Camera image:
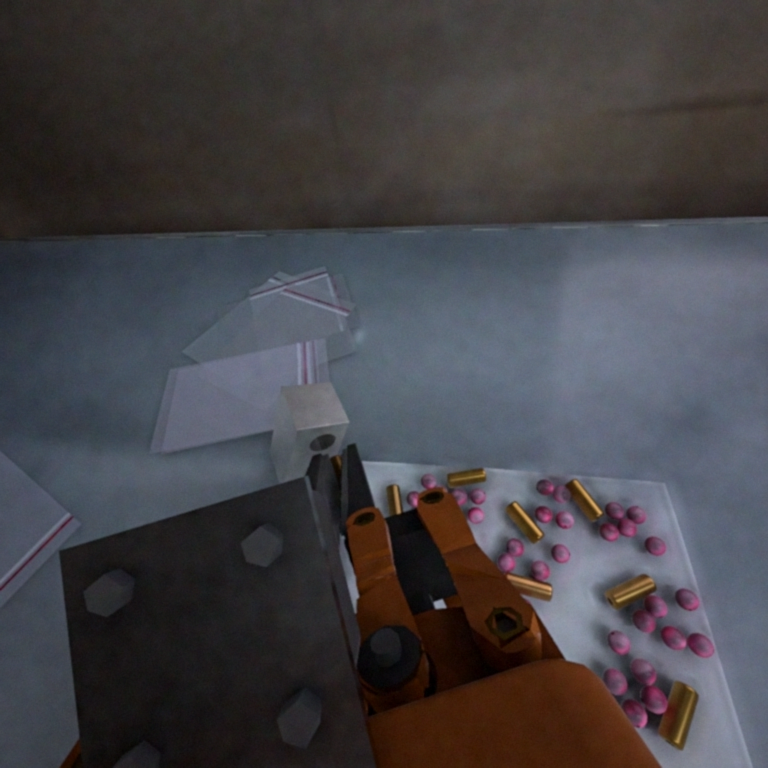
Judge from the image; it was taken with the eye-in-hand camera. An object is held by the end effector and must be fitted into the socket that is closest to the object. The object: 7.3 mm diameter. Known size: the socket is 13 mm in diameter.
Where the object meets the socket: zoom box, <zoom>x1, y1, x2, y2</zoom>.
<zoom>280, 400, 380, 500</zoom>
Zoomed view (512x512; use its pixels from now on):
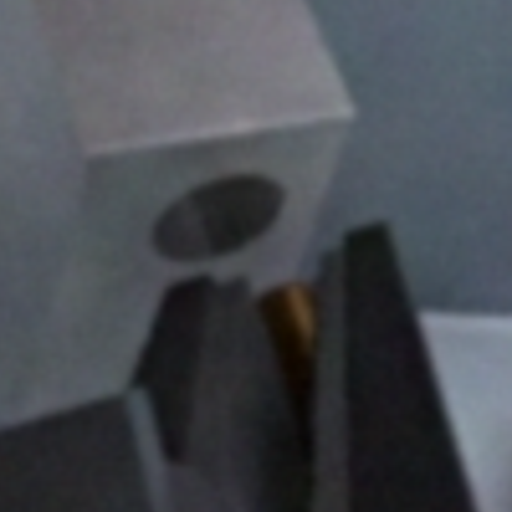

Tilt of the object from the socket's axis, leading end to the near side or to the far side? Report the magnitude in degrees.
near side, 1°

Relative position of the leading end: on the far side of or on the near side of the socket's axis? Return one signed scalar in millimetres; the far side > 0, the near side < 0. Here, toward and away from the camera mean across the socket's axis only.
8.0

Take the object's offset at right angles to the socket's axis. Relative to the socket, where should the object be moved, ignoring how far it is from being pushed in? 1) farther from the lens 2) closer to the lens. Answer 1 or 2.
2

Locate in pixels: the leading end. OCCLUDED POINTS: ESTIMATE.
[278, 300]

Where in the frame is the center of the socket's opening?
[218, 218]

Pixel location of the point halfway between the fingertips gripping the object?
[310, 373]

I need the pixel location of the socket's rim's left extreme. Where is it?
[152, 247]

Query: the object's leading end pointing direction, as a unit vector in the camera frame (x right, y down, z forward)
[-0.40, -0.71, 0.58]

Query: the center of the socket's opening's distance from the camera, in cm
18.5 cm

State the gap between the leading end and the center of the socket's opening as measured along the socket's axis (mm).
6.0 mm

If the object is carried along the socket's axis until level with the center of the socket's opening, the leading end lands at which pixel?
[257, 250]

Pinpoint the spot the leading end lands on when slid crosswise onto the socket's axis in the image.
[239, 270]

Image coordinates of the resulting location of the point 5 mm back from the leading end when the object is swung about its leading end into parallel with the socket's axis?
[295, 343]
